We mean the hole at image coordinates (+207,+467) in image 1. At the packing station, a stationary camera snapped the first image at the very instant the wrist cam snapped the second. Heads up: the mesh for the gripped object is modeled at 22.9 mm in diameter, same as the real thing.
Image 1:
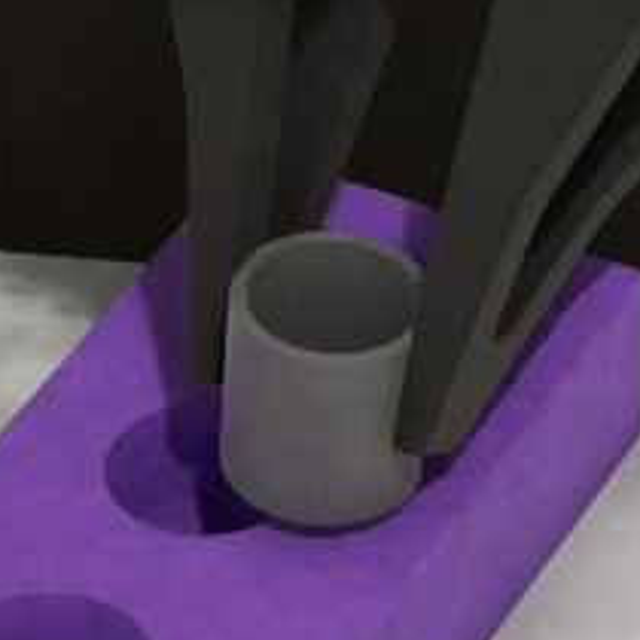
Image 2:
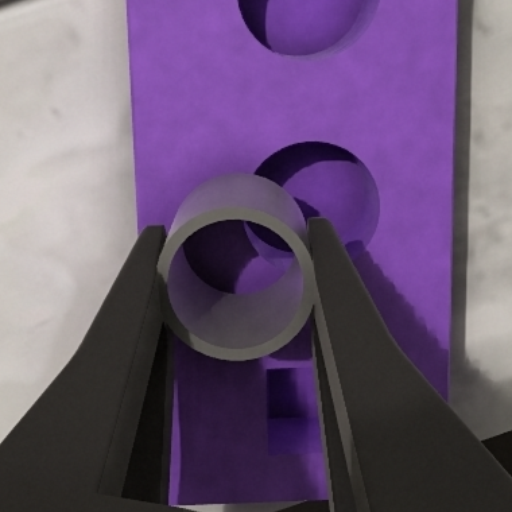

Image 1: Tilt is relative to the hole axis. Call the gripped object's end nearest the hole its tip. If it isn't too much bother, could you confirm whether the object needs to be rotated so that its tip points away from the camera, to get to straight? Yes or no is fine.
No
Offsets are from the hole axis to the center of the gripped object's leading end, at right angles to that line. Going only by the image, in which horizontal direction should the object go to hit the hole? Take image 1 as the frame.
Leftward
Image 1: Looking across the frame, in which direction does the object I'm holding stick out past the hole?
To the right.
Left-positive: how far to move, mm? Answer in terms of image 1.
13 mm
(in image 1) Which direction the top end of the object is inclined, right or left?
It is inclined to the right.
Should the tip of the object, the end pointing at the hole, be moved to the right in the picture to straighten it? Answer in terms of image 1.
Yes
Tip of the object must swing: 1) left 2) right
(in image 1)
2
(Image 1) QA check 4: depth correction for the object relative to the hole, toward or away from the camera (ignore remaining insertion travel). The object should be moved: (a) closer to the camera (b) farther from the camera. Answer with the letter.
b
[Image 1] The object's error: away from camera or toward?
Toward the camera.
